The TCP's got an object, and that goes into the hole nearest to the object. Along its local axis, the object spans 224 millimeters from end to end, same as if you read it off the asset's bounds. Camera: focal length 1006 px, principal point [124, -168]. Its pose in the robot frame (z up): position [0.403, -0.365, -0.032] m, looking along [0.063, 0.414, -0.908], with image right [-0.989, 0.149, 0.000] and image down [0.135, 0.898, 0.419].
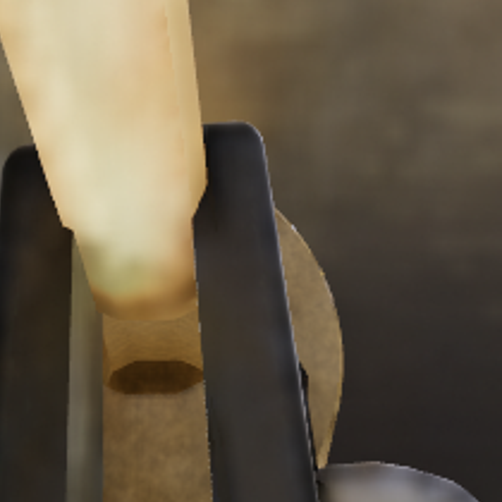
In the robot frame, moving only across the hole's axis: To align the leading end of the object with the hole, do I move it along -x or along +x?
+x

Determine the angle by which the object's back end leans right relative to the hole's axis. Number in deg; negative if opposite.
-1

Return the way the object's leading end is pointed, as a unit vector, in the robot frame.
[0.05, 0.95, -0.31]

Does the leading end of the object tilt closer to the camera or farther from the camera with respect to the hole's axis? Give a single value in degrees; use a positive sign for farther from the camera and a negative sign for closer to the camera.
-1

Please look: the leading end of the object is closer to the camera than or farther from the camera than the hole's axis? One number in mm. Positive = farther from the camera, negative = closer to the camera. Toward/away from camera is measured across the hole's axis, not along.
-3.4

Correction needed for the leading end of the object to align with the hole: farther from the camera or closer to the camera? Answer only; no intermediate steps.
Farther

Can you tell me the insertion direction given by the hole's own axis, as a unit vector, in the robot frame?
[0.07, 0.94, -0.33]
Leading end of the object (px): [147, 265]
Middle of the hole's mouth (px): [148, 336]
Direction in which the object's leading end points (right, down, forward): [0.09, 0.73, 0.68]
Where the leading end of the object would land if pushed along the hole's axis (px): [161, 365]
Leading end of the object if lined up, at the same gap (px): [131, 232]
